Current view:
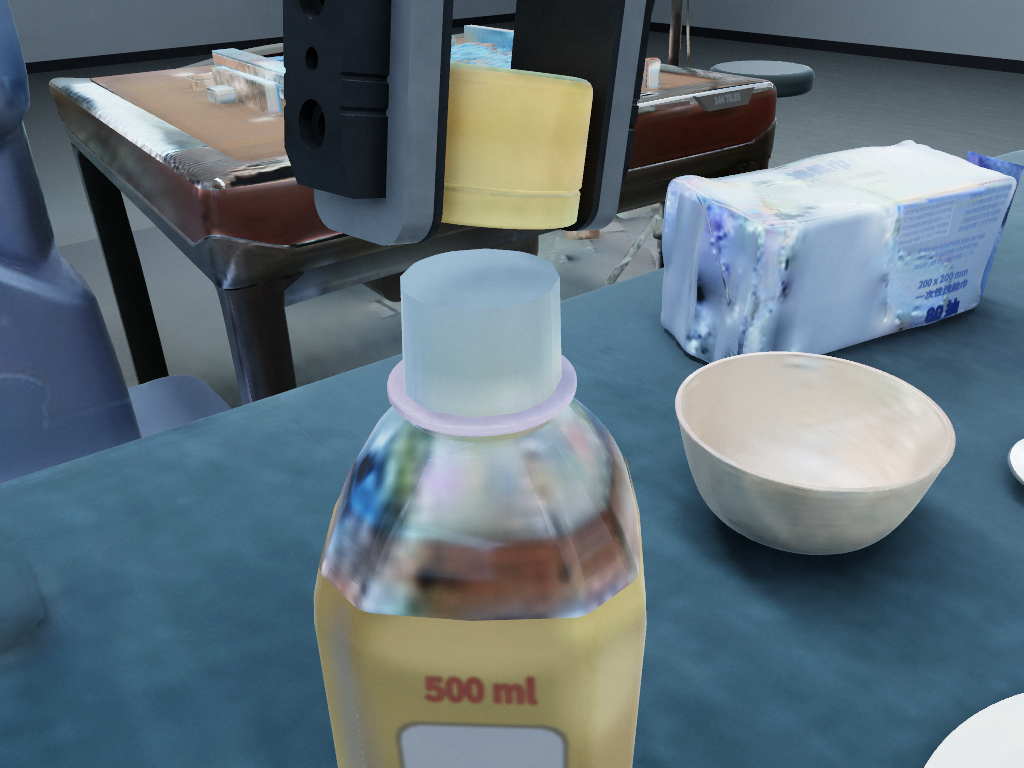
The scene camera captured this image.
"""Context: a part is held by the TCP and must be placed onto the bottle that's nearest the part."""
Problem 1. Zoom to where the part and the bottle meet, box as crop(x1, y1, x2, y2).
crop(210, 0, 650, 440)
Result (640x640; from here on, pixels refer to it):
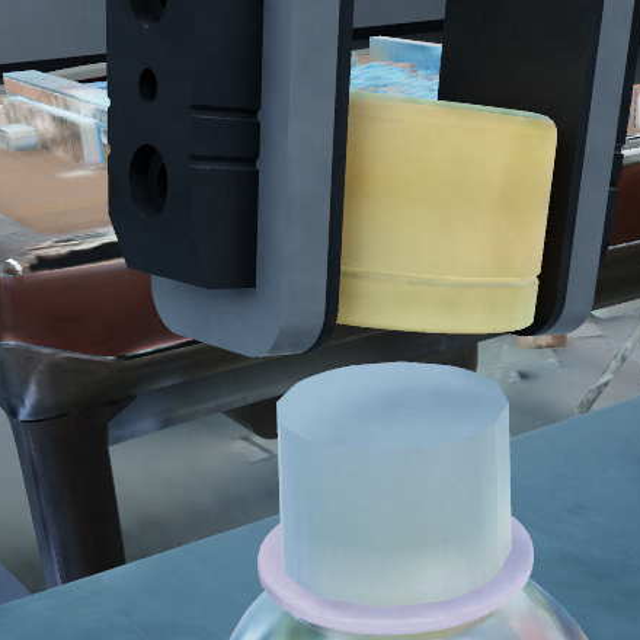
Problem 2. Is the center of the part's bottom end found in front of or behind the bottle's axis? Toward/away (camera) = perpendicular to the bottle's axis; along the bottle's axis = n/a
in front
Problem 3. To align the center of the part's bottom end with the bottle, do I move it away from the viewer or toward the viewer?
away
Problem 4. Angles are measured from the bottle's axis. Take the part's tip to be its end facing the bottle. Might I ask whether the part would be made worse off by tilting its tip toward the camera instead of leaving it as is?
Yes
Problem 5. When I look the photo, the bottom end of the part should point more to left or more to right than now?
right
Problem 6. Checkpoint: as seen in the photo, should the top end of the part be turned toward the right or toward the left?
left
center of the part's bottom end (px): [385, 306]
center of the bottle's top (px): [391, 402]
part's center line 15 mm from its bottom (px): [398, 161]
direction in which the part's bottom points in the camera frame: [-0.10, 0.94, 0.33]
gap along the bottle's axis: 12 mm
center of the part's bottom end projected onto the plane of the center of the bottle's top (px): [390, 413]
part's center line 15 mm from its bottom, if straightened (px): [379, 164]
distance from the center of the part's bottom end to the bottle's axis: 4 mm
